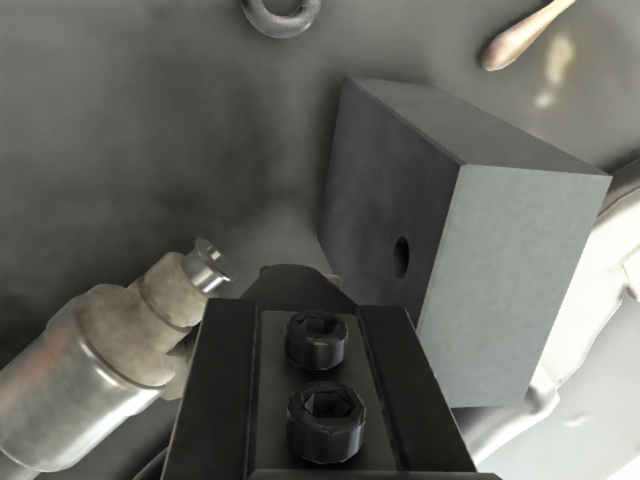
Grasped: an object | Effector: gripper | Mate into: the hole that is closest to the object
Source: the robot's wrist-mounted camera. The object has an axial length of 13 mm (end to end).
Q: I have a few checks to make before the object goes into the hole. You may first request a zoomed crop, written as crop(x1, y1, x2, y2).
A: crop(270, 190, 440, 360)
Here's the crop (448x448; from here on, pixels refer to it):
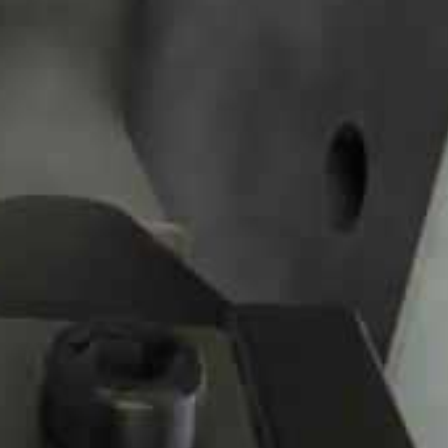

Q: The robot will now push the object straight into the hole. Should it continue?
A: Not yet. Tilt the object's tail end 12 degrees toward the camera, pivoting on its leading end. Move the object 4.7 mm up in the image and 17.6 mm toward the camera. Then guide it straight in.

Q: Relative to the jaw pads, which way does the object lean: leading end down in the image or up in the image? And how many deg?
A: Unclear from this view: probably between 29 degrees up and 47 degrees down. A closer look or another angle would help.
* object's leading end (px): (188, 258)
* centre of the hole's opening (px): (345, 178)
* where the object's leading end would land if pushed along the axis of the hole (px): (231, 259)
